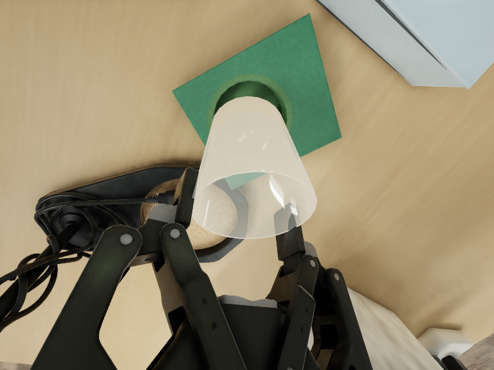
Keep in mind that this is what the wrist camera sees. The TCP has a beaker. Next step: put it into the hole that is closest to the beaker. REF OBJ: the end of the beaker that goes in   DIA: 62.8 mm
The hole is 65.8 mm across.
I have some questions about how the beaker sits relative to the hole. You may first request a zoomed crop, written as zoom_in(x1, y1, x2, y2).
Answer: zoom_in(120, 0, 330, 210)
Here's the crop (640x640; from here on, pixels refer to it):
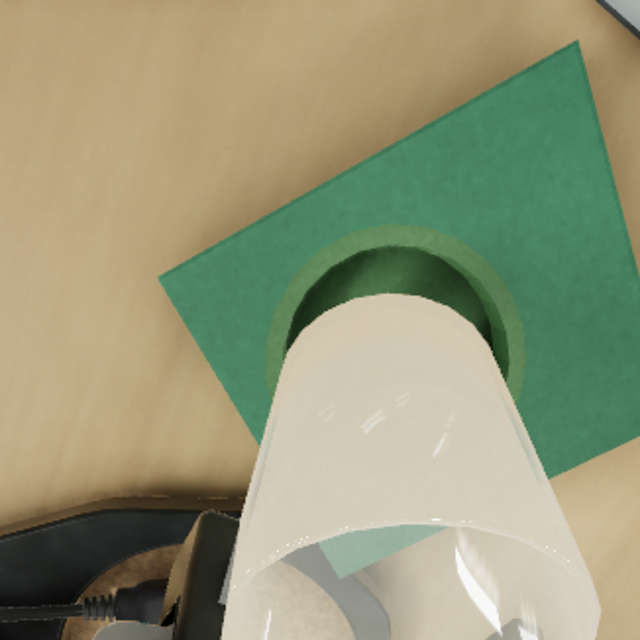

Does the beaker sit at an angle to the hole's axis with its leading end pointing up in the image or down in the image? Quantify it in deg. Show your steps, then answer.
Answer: Leading end at (388, 398)
50 mm back along its center line: (398, 532)
If it were straight, that would be at (412, 451)
The difference has a component of 87.5 px down in the image
At about 4.37 px/mm, that's 87.5 / 4.37 = 20.0 mm
Its back end leans asin(20.0 / 50) = 24° that way, so its leading end points up in the image
Answer: up, 24 deg

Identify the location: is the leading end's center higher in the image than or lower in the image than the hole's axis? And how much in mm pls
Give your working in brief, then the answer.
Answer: Leading end at (388, 398), hole at (397, 372)
Gap along the axis ≈ 12.9 mm
Pushed straight in, it lands at (384, 388)
Its miss has a component of 16.5 px down in the image
Scale that way ≈ 3.49 px/mm
Offset = 16.5 / 3.49 = 4.7 mm
Answer: lower, 4.7 mm

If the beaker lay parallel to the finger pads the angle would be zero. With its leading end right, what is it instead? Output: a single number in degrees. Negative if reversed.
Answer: -1

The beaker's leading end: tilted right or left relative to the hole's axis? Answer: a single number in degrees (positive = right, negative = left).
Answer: 3

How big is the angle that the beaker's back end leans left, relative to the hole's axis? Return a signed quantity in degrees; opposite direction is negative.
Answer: 3
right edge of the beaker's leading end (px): (497, 399)
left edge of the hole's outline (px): (282, 373)
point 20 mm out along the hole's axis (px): (405, 385)
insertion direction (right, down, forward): [-0.09, -0.45, 0.89]
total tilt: 24 deg
